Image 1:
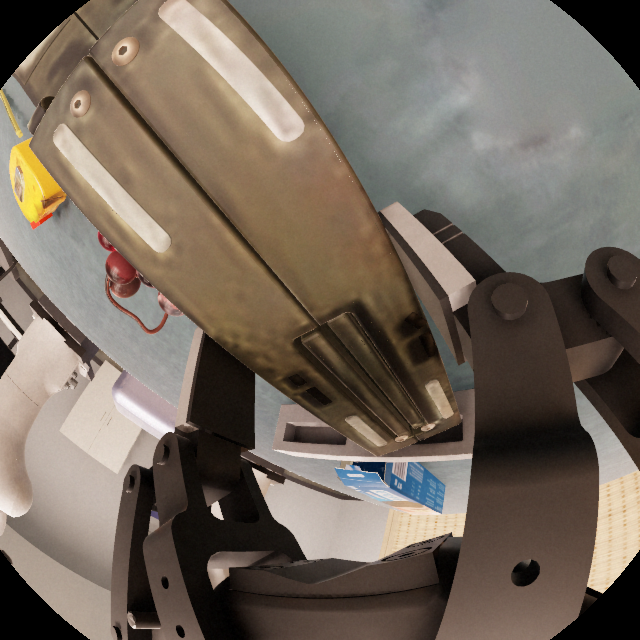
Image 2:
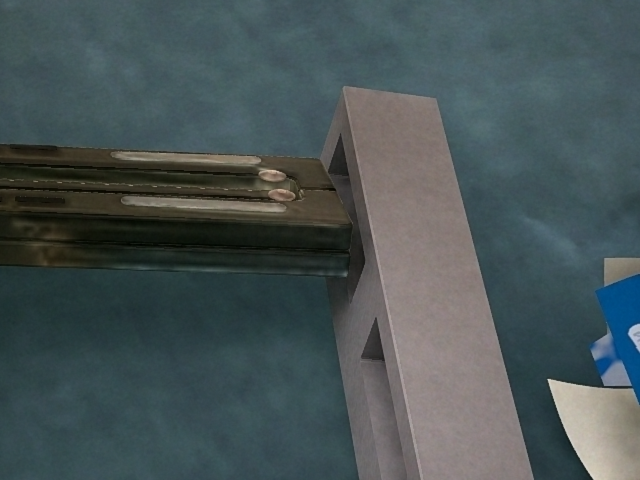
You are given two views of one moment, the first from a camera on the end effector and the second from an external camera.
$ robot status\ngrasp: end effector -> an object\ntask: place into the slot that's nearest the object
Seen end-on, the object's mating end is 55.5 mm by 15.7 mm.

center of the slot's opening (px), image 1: (417, 431)
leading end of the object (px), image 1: (415, 430)
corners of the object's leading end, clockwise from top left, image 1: (372, 435), (453, 401), (462, 422), (377, 457)
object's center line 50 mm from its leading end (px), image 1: (389, 398)
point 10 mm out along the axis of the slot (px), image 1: (413, 428)
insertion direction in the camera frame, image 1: [0.53, 0.54, 0.65]
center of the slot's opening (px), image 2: (345, 216)
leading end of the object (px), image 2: (334, 215)
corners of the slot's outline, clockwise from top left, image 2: (340, 131), (365, 261), (350, 305), (326, 174)
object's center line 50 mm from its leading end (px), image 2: (159, 208)
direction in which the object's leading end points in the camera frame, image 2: [0.98, 0.04, 0.19]
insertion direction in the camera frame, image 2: [0.96, 0.11, 0.25]
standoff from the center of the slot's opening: 3.1 mm
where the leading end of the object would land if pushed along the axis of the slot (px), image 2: (345, 216)
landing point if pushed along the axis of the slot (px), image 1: (417, 431)
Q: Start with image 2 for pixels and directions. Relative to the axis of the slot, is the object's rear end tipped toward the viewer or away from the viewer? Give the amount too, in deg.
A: away, 3.2°
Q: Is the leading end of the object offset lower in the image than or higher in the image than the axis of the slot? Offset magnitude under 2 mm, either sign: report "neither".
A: neither
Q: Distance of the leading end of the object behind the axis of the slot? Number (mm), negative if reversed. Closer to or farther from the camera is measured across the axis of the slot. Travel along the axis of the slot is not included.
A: -0.3
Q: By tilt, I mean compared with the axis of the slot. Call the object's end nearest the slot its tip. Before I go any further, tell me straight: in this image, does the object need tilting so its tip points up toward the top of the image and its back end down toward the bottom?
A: No
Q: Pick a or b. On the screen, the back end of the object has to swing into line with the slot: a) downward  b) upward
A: b
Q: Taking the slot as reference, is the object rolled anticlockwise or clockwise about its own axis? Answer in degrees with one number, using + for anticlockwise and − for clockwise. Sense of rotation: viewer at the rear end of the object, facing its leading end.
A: 20.0
